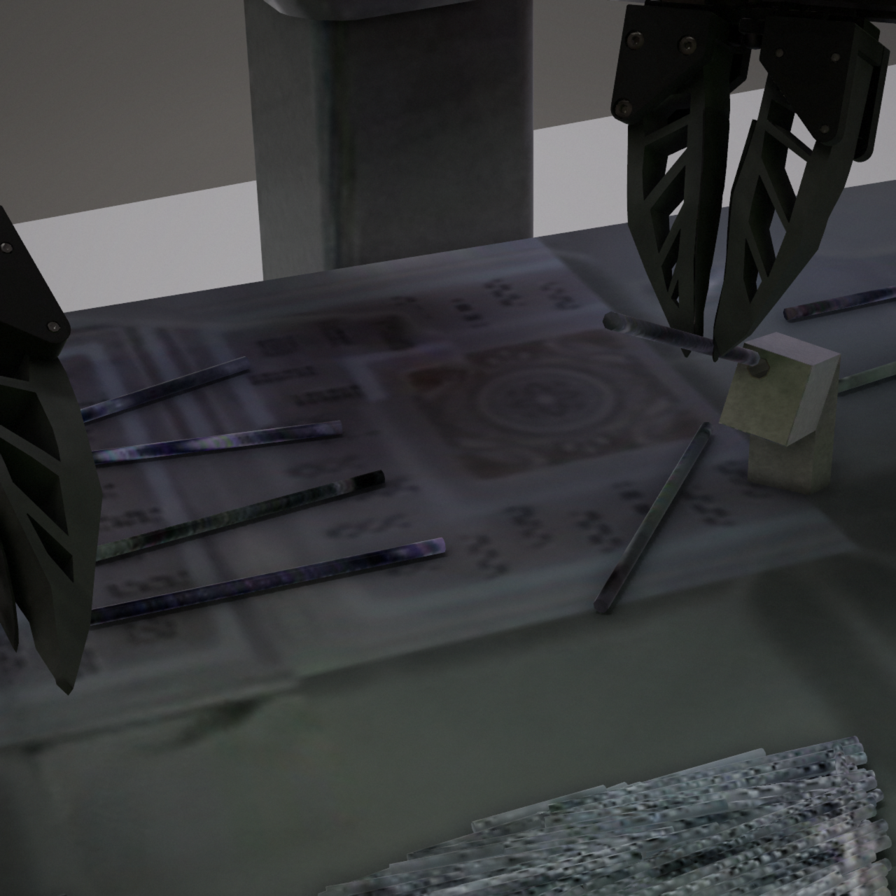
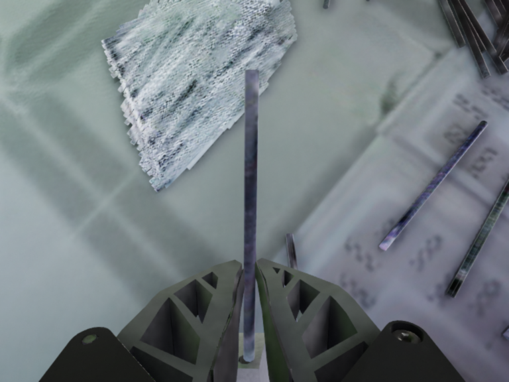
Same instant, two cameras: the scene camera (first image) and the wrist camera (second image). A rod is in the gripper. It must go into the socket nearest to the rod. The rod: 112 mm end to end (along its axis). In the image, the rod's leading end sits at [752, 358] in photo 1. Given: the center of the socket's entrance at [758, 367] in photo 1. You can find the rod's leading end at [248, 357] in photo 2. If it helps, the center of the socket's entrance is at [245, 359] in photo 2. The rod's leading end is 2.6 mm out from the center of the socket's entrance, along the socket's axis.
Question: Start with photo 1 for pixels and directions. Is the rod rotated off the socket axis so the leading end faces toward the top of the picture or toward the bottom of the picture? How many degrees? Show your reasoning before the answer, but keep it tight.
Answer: Leading end at [752, 358]
50 mm back along its center line: [695, 343]
If it were straight, that would be at [710, 373]
The difference has a component of 29.3 px toward the top of the picture
At about 3.61 px/mm, that's 29.3 / 3.61 = 8.1 mm
Its rear end leans asin(8.1 / 50) = 9° that way, so its leading end points toward the bottom of the picture
Answer: 9 degrees down
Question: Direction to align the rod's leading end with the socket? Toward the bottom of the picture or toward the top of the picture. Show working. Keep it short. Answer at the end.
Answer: Leading end at [752, 358], socket at [758, 367]
Gap along the axis ≈ 2.6 mm
Pushed straight in, it lands at [754, 357]
Its miss has a component of 10.2 px toward the top of the picture
Scale that way ≈ 3.33 px/mm
Offset = 10.2 / 3.33 = 3.1 mm
Answer: Down
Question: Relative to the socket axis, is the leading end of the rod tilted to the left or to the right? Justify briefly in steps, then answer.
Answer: Leading end at [752, 358]
50 mm back along its center line: [695, 343]
If it were straight, that would be at [710, 373]
The difference has a component of 16.2 px to the left
At about 3.53 px/mm, that's 16.2 / 3.53 = 4.6 mm
Its rear end leans asin(4.6 / 50) = 5° that way, so its leading end points to the right
Answer: Right
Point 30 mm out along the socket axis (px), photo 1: [734, 377]
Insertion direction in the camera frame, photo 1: [0.37, -0.12, 0.92]
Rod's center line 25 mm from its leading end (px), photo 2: [249, 305]
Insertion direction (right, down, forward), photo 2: [0.10, 0.99, 0.13]
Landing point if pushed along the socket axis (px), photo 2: [249, 363]
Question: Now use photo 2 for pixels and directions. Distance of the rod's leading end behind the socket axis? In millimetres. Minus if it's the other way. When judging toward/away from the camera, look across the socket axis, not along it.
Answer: -3.0
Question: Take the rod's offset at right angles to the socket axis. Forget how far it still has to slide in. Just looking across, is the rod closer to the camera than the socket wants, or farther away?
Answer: closer
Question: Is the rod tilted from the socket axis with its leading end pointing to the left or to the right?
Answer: Left
